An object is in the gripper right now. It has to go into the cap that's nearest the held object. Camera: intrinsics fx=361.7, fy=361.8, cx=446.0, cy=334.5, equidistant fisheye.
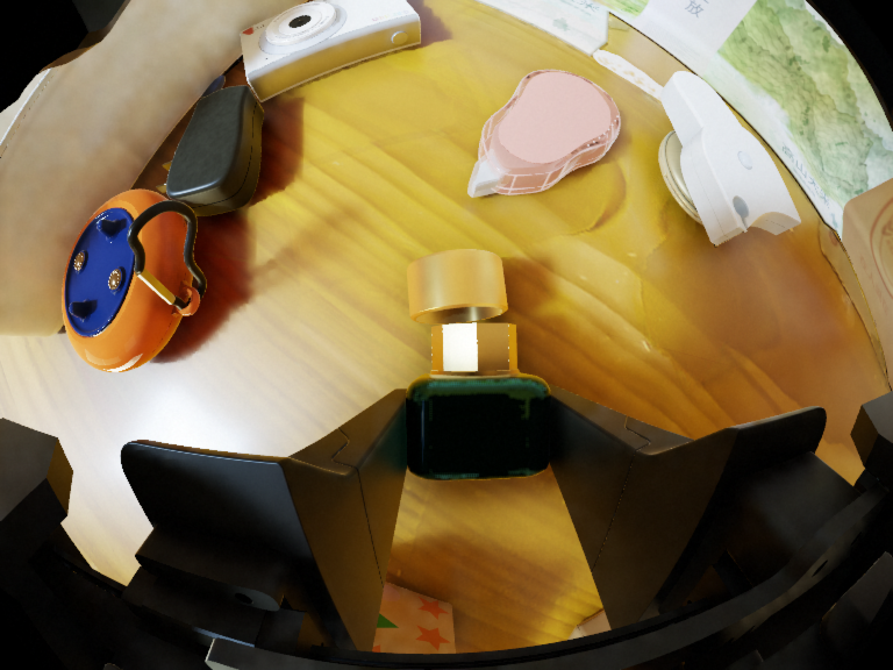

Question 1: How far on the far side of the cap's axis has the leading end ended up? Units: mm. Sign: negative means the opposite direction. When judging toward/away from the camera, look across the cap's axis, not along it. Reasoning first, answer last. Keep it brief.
Leading end at (474, 324), cap at (459, 315)
Gap along the axis ≈ 3.7 mm
Pushed straight in, it lands at (472, 312)
Its miss has a component of 1.9 px closer to the camera
Scale that way ≈ 0.56 px/mm
Offset = 1.9 / 0.56 = 3.4 mm
Final answer: -3.4

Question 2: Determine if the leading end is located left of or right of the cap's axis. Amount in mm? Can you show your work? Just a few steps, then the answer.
Leading end at (474, 324), cap at (459, 315)
Gap along the axis ≈ 3.7 mm
Pushed straight in, it lands at (472, 312)
Its miss has a component of 13.7 px right
Scale that way ≈ 3.26 px/mm
Offset = 13.7 / 3.26 = 4.2 mm
Final answer: right, 4.2 mm

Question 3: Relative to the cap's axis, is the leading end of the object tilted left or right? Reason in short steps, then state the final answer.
Leading end at (474, 324)
30 mm back along its center line: (474, 424)
If it were straight, that would be at (483, 424)
The difference has a component of 8.5 px left
At about 3.34 px/mm, that's 8.5 / 3.34 = 2.5 mm
Its rear end leans asin(2.5 / 30) = 5° that way, so its leading end points right
Final answer: right

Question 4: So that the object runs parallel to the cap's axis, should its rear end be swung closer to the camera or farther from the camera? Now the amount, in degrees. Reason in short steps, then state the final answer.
If it were straight, the object would be seen about 82° from end-on
It's seen about 85° from end-on
Its rear end leans 85 - 82 = 3° farther from the camera, so its leading end points closer to the camera
Final answer: closer, 3°

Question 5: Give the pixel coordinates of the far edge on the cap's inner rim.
(460, 322)

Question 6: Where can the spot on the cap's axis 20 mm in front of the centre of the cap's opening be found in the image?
(465, 380)

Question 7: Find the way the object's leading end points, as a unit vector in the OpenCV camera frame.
[-0.01, -1.00, 0.06]

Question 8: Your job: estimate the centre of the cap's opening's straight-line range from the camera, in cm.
11.3 cm

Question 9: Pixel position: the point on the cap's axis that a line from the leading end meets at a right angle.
(460, 327)
